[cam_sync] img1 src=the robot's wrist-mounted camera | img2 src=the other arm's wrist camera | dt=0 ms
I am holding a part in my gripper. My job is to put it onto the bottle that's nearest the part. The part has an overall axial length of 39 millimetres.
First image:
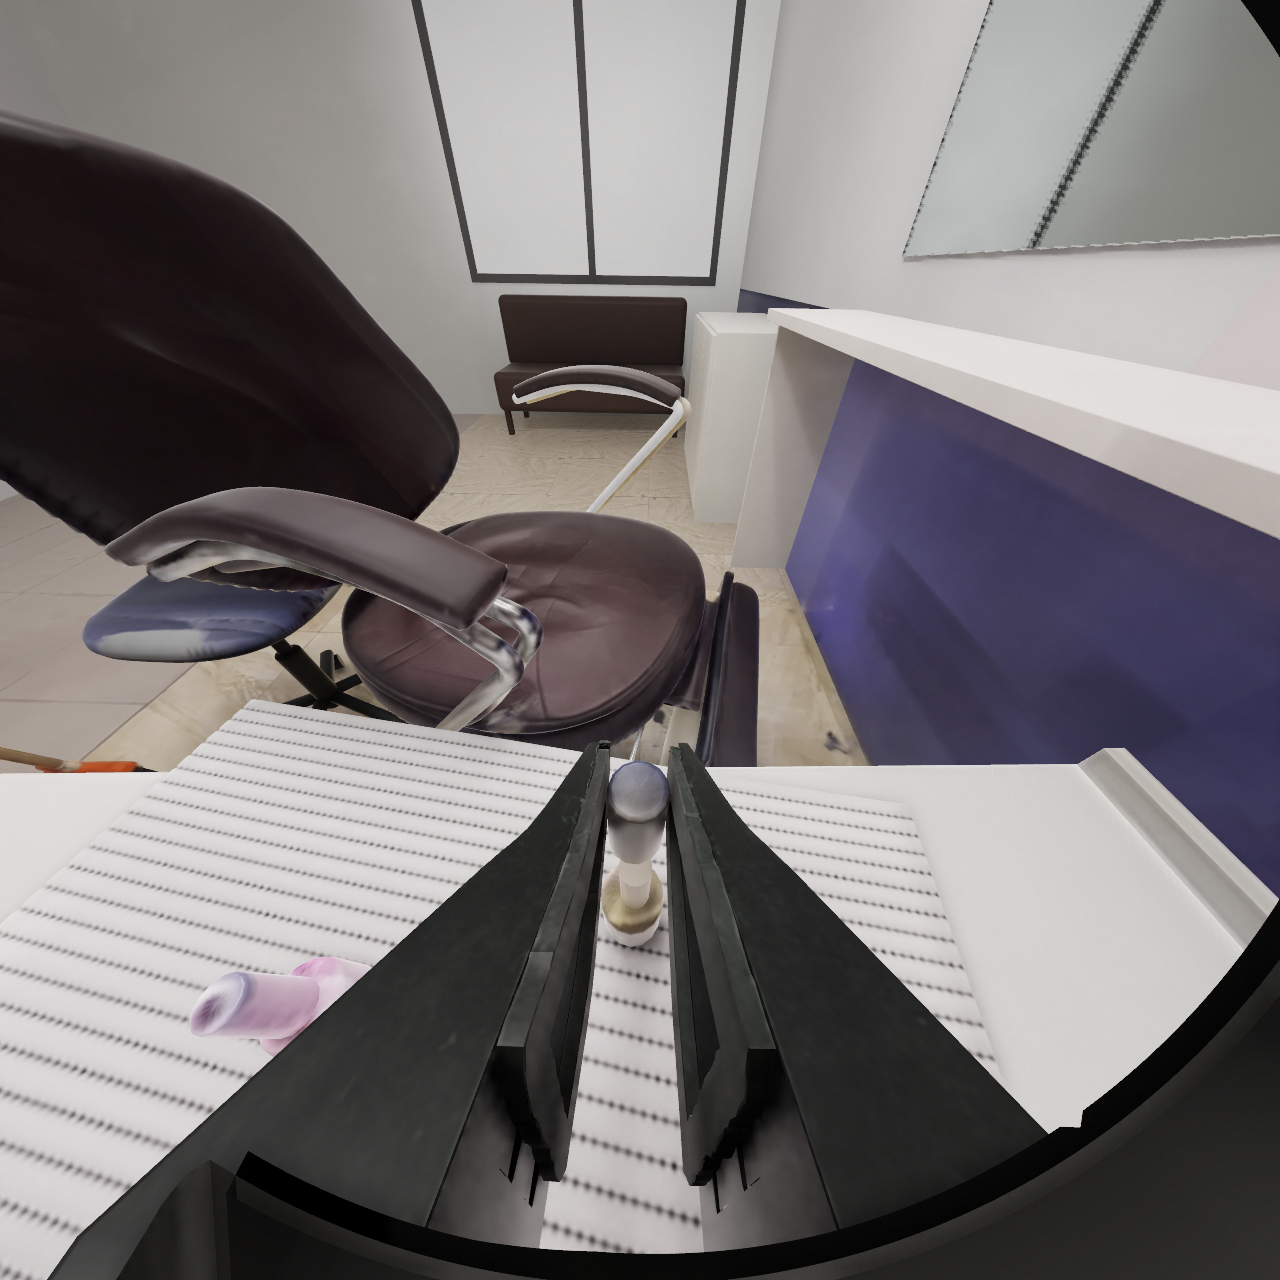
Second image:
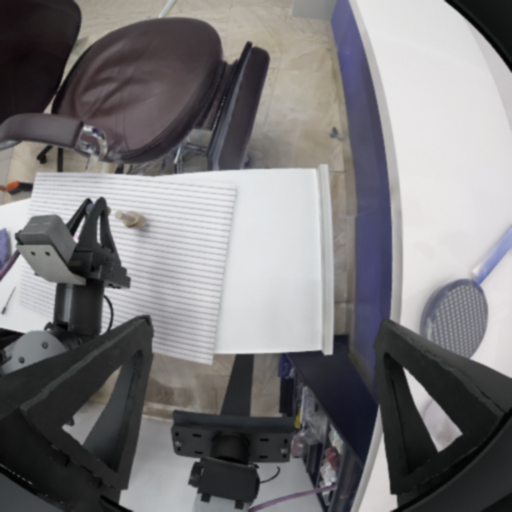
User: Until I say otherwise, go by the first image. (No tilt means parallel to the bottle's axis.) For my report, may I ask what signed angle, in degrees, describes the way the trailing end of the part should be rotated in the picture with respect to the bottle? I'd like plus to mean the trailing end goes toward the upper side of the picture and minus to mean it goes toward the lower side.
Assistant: +5°

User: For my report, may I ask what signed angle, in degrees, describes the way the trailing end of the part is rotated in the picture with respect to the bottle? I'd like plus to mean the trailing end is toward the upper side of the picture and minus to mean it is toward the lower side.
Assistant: -5°

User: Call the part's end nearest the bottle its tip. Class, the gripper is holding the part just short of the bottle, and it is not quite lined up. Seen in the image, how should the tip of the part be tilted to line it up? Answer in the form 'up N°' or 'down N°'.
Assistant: down 5°
